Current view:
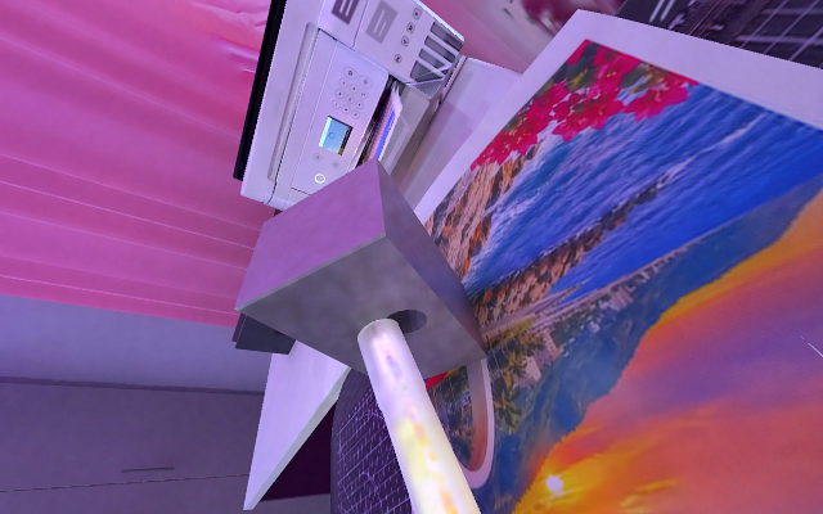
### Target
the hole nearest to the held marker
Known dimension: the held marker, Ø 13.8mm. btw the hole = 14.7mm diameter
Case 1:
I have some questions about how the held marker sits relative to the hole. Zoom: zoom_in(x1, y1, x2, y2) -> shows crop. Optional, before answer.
zoom_in(180, 224, 470, 514)
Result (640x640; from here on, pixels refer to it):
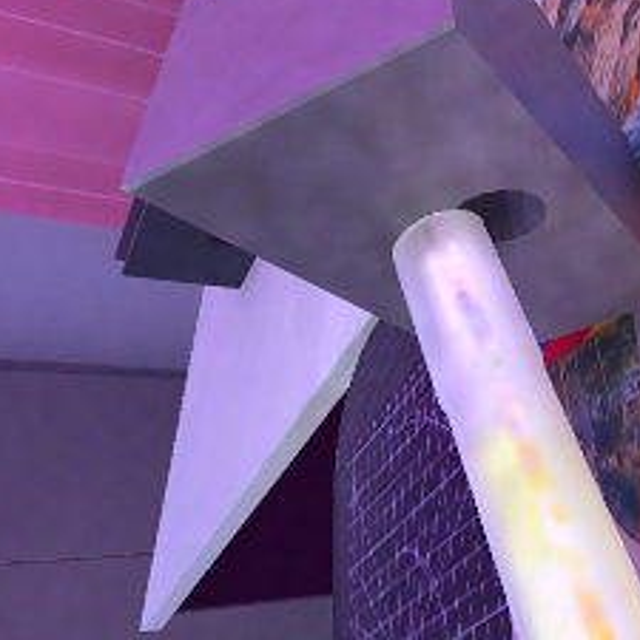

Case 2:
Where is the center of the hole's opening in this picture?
(498, 217)

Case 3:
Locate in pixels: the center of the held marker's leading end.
(436, 234)

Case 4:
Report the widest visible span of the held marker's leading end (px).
95

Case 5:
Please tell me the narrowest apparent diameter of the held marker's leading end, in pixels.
50

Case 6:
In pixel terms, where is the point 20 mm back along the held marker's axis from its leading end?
(484, 362)

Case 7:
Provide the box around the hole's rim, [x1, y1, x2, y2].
[450, 190, 546, 242]

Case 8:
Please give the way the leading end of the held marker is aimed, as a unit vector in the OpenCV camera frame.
[-0.39, -0.64, 0.67]

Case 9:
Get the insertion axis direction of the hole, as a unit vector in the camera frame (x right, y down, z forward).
[-0.14, -0.71, 0.69]

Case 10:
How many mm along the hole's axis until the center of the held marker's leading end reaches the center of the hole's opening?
2.1 mm

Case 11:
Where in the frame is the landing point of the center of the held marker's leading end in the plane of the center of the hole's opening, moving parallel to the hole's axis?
(435, 222)

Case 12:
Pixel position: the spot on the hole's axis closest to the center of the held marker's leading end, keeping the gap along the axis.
(500, 229)

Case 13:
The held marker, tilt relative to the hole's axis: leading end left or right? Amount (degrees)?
15° left

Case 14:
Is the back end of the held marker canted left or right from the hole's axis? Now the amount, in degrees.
15° right

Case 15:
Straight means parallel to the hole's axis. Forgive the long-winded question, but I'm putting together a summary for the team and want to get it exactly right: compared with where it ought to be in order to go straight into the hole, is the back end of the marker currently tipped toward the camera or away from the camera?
Toward

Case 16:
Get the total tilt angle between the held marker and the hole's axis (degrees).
15
